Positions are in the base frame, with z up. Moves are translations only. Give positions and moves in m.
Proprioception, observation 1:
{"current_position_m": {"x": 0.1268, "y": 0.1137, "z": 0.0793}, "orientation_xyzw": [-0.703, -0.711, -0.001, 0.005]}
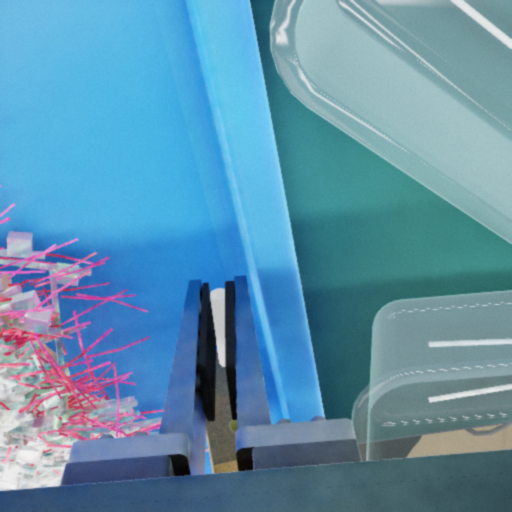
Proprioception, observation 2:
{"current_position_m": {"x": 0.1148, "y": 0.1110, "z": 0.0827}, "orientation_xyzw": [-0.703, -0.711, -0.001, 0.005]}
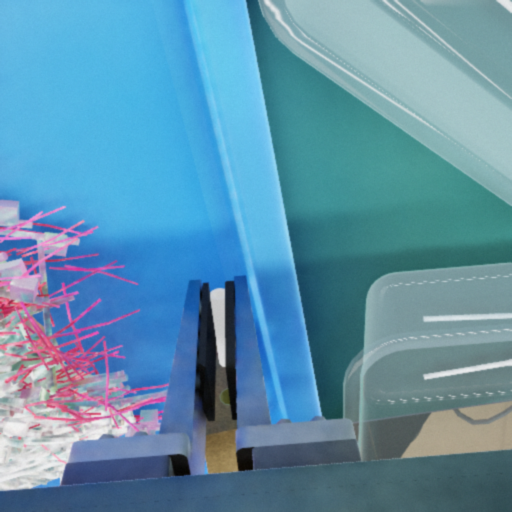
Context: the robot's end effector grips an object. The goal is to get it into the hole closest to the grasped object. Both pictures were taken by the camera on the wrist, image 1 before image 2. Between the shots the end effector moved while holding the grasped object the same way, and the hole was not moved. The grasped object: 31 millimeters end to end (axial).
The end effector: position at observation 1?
{"x": 0.1268, "y": 0.1137, "z": 0.0793}
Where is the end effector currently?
{"x": 0.1148, "y": 0.1110, "z": 0.0827}
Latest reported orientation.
[-0.703, -0.711, -0.001, 0.005]
